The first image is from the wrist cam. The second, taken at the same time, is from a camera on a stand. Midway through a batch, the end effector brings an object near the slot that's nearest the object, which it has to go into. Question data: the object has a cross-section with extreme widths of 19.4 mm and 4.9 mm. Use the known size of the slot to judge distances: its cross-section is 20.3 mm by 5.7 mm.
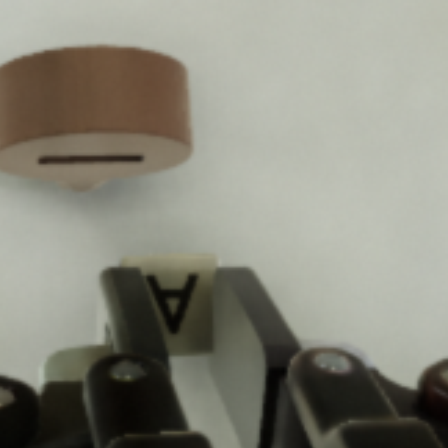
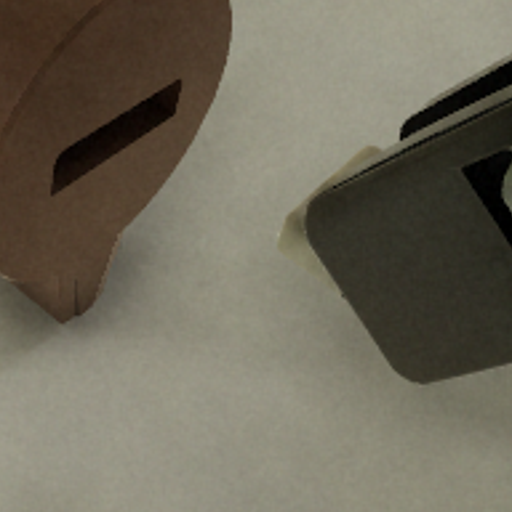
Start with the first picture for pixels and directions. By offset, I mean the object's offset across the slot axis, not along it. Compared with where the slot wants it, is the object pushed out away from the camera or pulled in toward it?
Pushed out
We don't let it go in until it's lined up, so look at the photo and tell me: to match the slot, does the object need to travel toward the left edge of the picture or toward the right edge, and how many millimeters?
Toward the left edge, 14.0 mm
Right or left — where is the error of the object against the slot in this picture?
Right
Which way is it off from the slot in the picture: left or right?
Right
